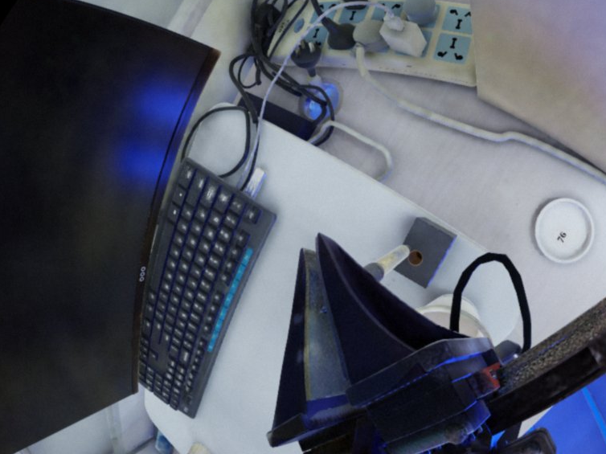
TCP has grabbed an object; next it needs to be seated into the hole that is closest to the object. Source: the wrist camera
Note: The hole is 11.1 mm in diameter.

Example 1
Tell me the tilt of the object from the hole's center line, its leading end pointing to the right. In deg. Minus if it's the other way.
-1
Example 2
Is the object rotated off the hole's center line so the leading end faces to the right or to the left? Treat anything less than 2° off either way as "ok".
ok
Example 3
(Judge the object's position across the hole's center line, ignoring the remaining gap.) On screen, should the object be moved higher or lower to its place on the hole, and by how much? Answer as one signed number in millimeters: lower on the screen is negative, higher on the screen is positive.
-7.7 mm
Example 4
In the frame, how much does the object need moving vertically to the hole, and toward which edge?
7.7 mm, toward the bottom edge
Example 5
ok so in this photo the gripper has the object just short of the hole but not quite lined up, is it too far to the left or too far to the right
too far to the left
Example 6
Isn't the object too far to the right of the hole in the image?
No
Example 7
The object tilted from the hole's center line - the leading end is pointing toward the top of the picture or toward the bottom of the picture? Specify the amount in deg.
Up, 3°
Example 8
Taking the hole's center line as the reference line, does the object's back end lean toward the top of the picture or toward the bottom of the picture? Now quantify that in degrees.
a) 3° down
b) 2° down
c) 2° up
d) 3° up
a
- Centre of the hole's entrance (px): [415, 257]
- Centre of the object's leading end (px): [406, 249]
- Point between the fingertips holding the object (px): [314, 243]
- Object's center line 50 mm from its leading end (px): [388, 261]
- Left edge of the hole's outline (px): [408, 257]
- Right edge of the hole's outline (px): [422, 258]
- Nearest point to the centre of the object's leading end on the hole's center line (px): [412, 259]
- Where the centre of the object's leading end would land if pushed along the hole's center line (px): [408, 247]
